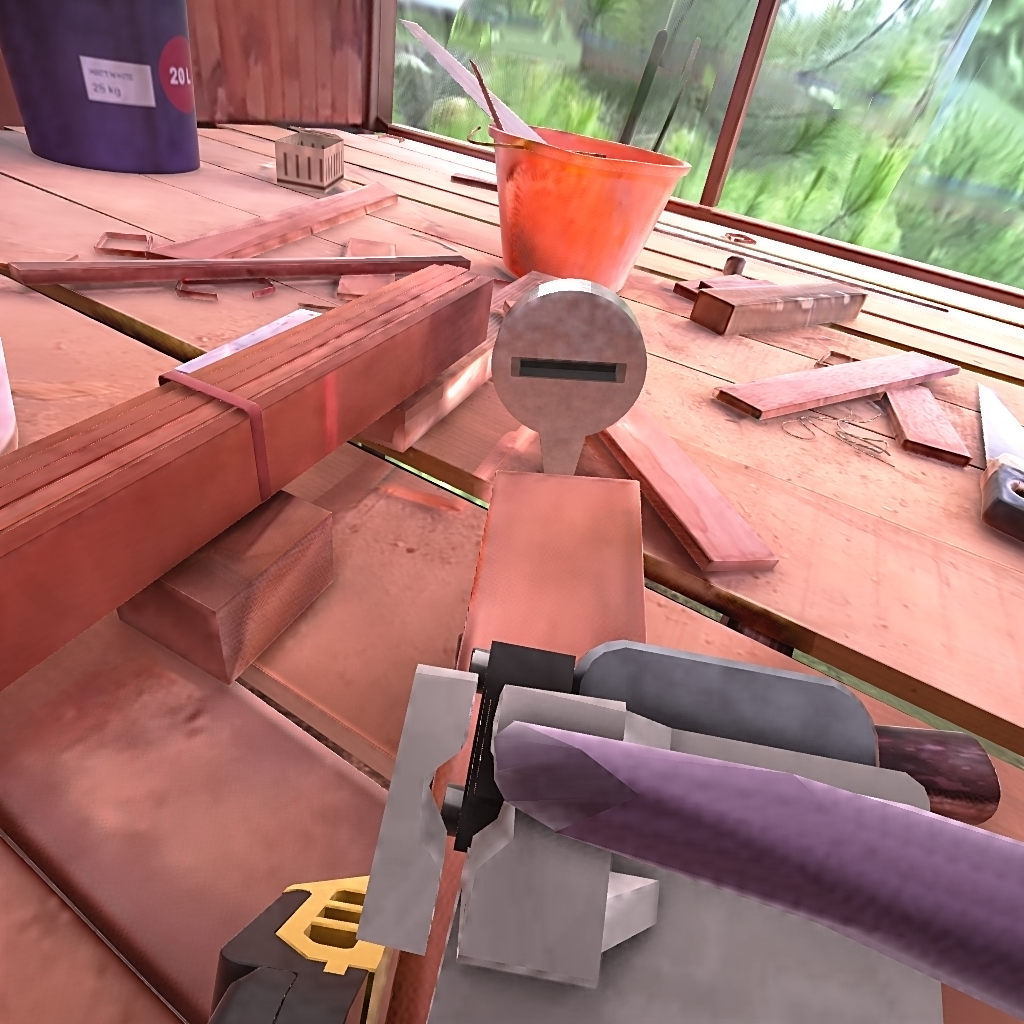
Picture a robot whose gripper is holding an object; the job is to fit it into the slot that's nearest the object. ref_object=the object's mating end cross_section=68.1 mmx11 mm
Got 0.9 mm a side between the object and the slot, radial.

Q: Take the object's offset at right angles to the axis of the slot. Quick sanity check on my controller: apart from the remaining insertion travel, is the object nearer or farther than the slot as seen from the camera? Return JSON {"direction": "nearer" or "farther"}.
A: {"direction": "nearer"}
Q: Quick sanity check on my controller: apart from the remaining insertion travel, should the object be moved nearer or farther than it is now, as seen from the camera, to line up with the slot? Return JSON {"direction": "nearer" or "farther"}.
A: {"direction": "farther"}
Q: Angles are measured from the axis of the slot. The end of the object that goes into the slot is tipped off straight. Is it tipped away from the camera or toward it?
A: toward
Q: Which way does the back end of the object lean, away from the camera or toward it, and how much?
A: Away from the camera, 5.0 degrees.
